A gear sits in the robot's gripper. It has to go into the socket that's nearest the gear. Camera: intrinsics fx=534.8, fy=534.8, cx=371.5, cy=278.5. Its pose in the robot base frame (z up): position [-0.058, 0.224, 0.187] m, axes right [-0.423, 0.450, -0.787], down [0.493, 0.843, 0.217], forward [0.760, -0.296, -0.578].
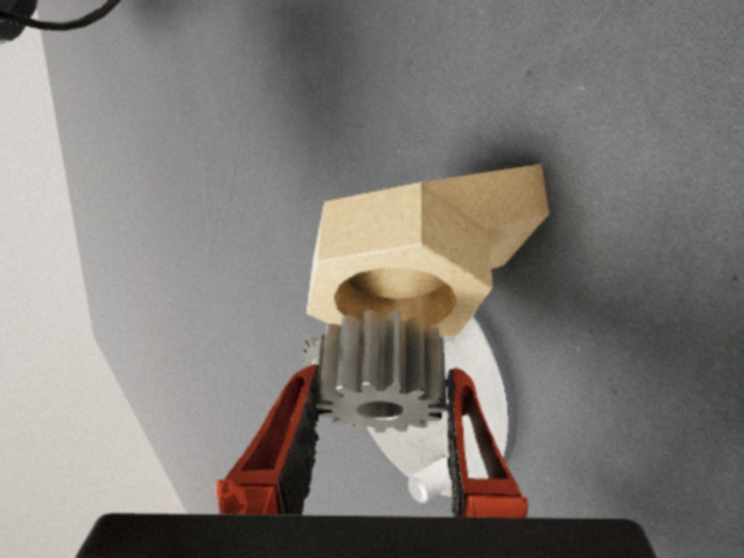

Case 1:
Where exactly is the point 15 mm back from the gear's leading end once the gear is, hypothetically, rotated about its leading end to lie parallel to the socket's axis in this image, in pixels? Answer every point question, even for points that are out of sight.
(380, 381)
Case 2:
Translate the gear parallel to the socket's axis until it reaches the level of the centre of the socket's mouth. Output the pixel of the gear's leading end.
(383, 308)
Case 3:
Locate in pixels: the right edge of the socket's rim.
(456, 304)
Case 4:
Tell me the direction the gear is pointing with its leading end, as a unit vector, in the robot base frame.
[0.02, -0.84, -0.54]
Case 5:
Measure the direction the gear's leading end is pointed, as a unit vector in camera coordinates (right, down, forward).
[0.04, -0.82, 0.57]
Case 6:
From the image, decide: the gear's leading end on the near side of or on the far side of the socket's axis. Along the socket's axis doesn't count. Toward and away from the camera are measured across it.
Far side
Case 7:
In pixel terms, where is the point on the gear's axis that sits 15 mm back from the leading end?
(381, 381)
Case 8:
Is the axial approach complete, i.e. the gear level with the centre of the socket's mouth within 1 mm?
No
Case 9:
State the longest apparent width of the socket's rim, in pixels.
123
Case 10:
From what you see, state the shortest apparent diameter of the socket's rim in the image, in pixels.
64
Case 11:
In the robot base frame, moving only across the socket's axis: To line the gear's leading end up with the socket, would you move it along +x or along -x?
-x
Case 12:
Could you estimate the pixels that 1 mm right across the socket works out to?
2.8
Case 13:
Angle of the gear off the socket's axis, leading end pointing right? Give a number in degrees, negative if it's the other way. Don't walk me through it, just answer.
0
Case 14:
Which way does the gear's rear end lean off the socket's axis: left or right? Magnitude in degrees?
0 degrees
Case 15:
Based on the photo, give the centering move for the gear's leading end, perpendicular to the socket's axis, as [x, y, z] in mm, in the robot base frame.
[-5.7, 0.9, -1.4]
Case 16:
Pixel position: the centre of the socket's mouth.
(394, 302)
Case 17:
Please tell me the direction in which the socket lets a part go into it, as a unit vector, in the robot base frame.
[0.00, -0.84, -0.54]
